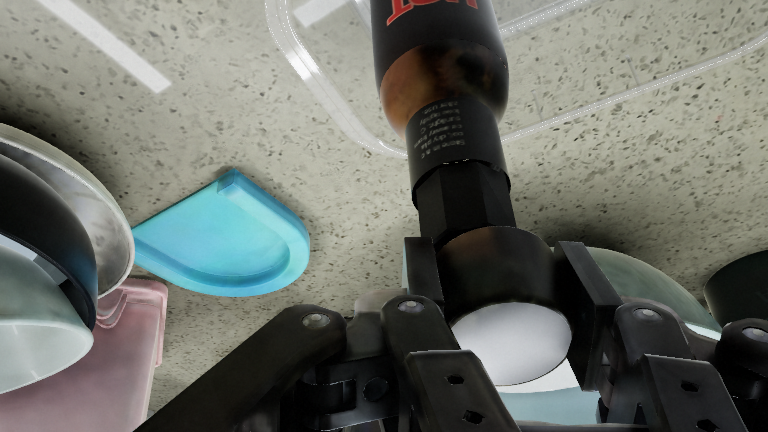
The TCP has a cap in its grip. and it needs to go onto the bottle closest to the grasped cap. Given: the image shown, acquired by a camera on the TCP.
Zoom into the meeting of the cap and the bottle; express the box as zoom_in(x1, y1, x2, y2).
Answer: zoom_in(320, 142, 610, 432)
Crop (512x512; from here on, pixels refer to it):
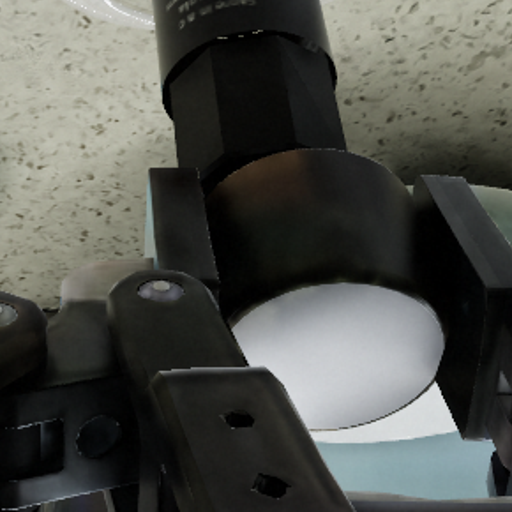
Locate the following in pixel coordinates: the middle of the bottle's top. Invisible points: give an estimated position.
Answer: [267, 196]
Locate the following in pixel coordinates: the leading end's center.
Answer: [303, 231]
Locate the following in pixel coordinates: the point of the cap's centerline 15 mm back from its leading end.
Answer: [317, 306]
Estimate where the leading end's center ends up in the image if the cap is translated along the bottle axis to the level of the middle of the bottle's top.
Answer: [294, 183]
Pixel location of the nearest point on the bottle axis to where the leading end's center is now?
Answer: [274, 244]
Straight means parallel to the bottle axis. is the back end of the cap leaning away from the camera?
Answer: no
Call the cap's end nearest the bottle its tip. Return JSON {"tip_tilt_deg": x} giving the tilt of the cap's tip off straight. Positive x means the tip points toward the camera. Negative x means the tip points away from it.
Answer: {"tip_tilt_deg": -13}
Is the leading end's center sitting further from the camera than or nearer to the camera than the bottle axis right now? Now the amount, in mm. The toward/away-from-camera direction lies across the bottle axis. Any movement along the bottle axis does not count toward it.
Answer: Nearer, 2.4 mm
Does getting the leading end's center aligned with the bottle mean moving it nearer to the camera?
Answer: No
